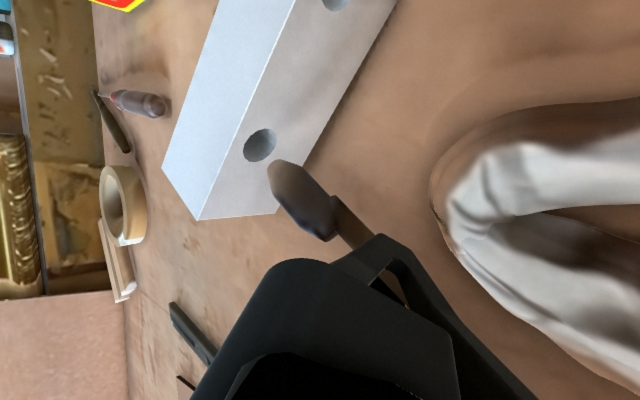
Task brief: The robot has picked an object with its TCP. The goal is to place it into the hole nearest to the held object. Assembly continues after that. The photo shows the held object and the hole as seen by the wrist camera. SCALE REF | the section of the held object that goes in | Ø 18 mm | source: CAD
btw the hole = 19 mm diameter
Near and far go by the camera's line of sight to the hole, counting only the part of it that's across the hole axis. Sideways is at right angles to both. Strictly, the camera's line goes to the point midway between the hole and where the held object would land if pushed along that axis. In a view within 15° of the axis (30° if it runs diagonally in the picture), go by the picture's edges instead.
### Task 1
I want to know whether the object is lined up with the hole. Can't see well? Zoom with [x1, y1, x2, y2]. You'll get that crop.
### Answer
[180, 100, 390, 310]
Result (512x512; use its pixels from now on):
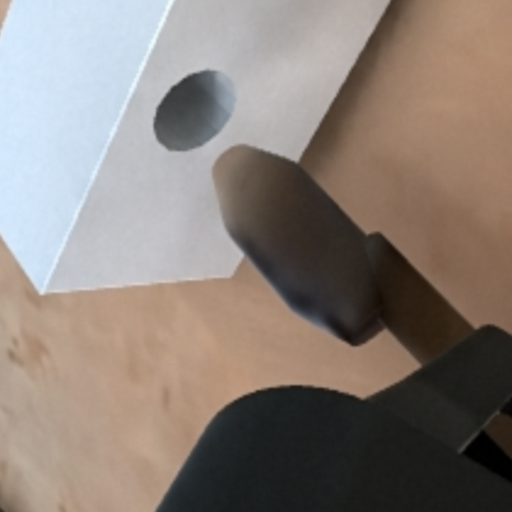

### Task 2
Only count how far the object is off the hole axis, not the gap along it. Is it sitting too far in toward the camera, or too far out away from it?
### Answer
Too far in toward the camera

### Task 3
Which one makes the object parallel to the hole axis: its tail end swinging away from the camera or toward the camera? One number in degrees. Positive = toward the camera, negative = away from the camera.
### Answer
2

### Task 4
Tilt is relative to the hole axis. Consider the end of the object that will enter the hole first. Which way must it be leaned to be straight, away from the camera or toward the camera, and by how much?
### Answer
Away from the camera, 2°
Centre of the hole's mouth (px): (196, 112)
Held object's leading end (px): (231, 163)
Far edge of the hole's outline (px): (217, 134)
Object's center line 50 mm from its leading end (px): (414, 360)
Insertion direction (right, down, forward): [-0.63, -0.64, 0.45]
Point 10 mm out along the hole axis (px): (224, 141)
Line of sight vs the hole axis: 49 degrees
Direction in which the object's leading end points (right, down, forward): [-0.63, -0.66, 0.42]
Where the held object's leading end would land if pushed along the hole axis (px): (181, 110)
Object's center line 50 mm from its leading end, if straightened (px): (414, 355)
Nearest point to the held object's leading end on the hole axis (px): (246, 163)
